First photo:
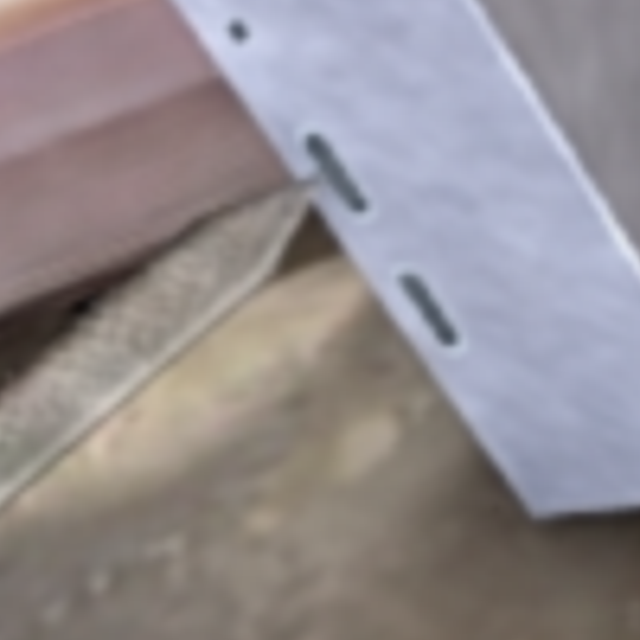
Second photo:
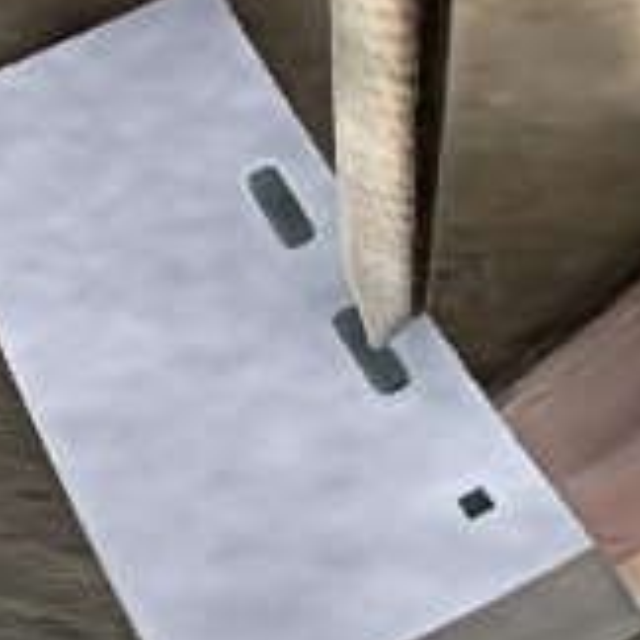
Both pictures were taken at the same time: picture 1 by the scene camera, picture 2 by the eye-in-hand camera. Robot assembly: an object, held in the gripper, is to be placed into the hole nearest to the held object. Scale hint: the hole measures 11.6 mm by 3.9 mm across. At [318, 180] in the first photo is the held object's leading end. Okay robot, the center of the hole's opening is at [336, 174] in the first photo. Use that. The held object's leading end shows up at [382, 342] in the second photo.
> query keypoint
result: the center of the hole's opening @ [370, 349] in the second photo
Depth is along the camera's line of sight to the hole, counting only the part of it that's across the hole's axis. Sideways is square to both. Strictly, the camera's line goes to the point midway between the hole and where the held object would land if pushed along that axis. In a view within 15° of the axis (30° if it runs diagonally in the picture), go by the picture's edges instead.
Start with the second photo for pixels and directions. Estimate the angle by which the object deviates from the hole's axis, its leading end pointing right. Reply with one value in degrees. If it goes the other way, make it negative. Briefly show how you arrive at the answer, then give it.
Leading end at [382, 342]
50 mm back along its center line: [392, 58]
If it were straight, that would be at [232, 115]
The difference has a component of 166.6 px right
At about 12.54 px/mm, that's 166.6 / 12.54 = 13.3 mm
Its tail end leans asin(13.3 / 50) = 15° that way, so its leading end points left
=> -15
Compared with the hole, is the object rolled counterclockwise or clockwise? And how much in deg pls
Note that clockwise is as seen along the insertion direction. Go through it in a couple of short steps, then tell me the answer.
Across its leading end, its midline runs from [372, 348] to [392, 336]
Matched to the hole, that would run from [370, 346] to [394, 337]
So it's rolled about 12° counterclockwise
=> 12 degrees counterclockwise
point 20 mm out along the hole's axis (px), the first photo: [240, 274]
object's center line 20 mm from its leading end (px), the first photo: [196, 281]
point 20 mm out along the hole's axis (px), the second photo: [317, 274]
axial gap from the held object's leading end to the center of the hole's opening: 1.7 mm
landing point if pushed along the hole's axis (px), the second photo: [386, 348]
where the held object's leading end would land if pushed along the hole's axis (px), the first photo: [325, 172]
